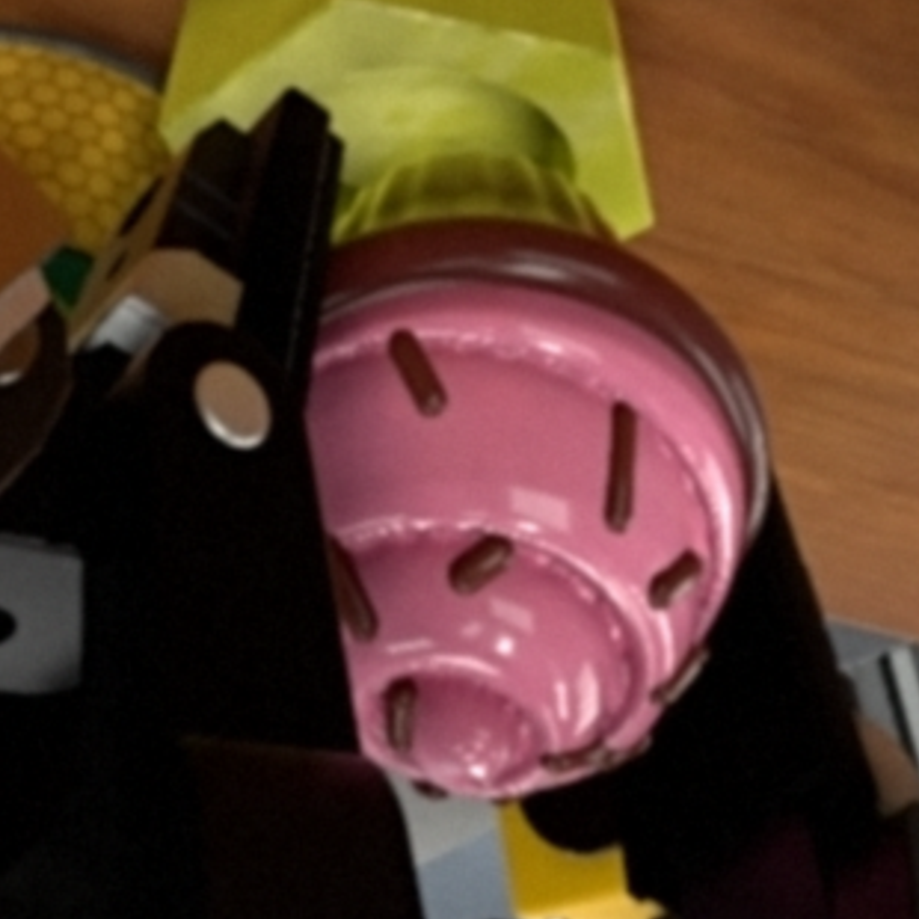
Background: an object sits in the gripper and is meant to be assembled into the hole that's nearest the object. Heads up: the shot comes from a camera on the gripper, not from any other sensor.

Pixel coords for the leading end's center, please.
x=474, y=270

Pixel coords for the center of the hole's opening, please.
x=412, y=180

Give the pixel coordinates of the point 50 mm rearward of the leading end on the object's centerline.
x=484, y=741

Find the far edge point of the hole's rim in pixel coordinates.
x=415, y=275

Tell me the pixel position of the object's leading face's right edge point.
x=624, y=273

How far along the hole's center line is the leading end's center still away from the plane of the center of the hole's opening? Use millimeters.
12.6 mm

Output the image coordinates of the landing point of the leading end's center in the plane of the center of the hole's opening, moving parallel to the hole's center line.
x=471, y=178

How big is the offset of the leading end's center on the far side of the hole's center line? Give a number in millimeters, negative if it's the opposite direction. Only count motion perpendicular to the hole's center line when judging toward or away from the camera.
-0.5

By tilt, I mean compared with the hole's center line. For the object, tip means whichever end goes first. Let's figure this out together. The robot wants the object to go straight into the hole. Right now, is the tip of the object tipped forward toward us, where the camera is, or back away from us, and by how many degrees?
Back away from us, 17 degrees.
